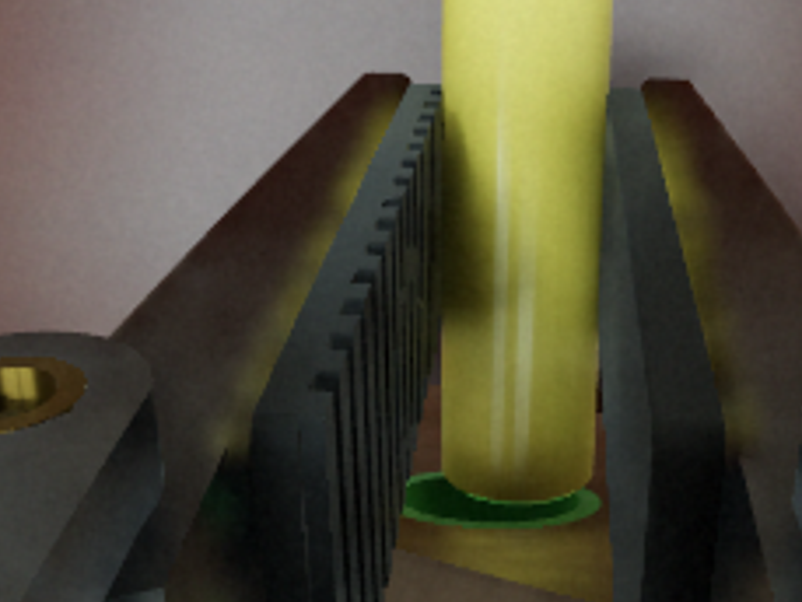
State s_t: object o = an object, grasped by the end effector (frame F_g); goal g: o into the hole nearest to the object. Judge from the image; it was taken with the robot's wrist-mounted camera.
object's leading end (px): (517, 486)
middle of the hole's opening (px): (488, 497)
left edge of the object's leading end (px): (447, 485)
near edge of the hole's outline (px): (486, 522)
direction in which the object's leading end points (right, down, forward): [-0.03, 0.91, 0.40]
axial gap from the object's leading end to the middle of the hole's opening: 1.7 mm
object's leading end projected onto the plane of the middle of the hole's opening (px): (516, 503)

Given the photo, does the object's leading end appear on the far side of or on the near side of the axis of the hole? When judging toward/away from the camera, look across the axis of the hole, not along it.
near side

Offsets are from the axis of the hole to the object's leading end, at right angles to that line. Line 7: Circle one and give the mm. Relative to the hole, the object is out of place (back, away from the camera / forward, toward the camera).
Forward, toward the camera, 2.1 mm

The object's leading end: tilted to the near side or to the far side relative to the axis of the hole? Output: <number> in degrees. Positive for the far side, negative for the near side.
12.7

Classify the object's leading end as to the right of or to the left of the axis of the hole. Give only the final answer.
right

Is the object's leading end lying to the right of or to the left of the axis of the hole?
right
